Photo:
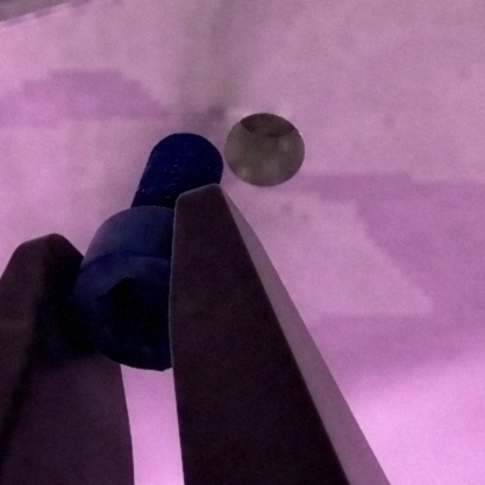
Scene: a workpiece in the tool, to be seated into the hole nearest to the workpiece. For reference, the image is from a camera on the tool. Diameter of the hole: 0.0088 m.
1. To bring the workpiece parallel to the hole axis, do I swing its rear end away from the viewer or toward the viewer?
toward

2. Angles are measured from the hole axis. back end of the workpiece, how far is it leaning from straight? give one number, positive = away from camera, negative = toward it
+2°

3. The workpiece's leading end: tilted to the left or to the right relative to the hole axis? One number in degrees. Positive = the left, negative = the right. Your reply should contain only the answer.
-1

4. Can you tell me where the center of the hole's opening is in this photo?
x=264, y=150

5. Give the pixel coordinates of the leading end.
x=186, y=164

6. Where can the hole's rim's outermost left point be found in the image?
x=225, y=142

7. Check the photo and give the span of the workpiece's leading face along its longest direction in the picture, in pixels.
75

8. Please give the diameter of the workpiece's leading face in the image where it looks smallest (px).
65

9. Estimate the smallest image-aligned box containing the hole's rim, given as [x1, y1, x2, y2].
[225, 114, 303, 185]

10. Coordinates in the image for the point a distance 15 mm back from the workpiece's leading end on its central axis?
x=163, y=233

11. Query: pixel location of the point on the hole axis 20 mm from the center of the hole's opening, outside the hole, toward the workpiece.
x=253, y=235

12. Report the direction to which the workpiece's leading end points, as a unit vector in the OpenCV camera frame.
[0.19, -0.45, 0.87]

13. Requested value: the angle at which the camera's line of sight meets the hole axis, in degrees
24

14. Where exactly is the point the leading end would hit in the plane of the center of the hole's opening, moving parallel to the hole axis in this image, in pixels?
x=192, y=144
